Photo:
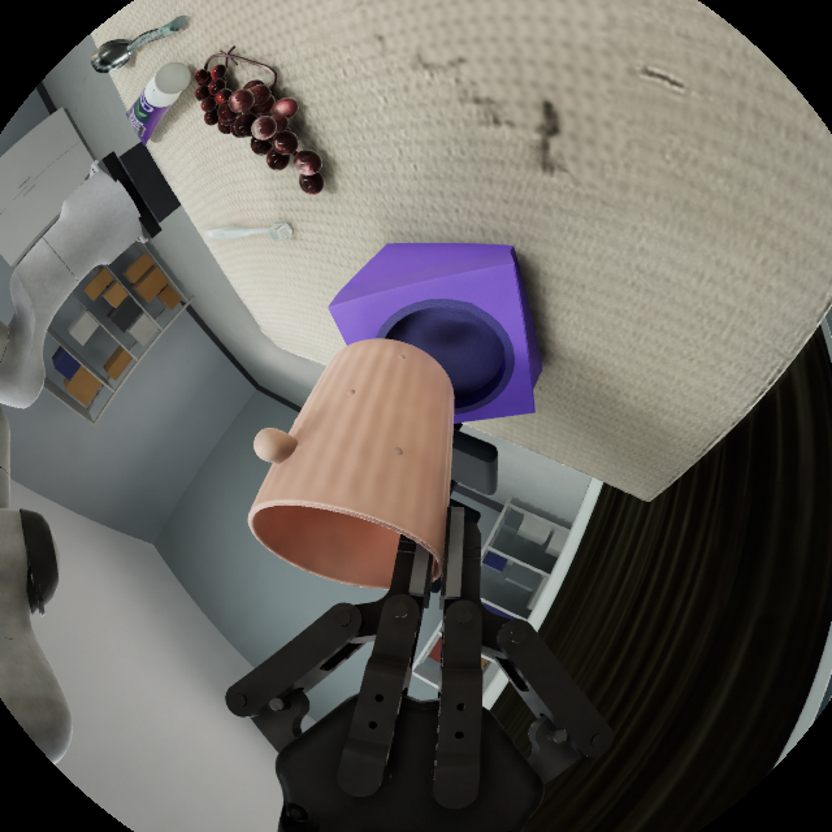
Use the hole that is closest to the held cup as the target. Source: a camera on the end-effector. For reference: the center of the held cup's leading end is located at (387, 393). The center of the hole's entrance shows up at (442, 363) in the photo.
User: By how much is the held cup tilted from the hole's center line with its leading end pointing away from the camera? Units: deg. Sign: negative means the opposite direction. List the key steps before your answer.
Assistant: If it were straight, the held cup would be seen about 43° from end-on
It's seen about 42° from end-on
Its rear end leans 43 - 42 = 1° nearer to the camera, so its leading end points further from the camera
Answer: 1
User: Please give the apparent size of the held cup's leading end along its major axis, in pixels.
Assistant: 131 px
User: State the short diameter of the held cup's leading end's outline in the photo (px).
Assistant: 98 px
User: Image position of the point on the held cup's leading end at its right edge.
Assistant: (452, 406)
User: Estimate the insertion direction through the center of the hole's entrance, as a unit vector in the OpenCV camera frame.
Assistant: [0.12, -0.70, 0.70]
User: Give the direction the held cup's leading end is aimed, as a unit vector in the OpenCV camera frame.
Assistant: [0.13, -0.69, 0.71]
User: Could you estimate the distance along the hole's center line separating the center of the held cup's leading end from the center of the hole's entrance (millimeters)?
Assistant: 34.7 mm
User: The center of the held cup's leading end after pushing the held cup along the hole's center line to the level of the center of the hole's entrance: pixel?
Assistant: (397, 358)
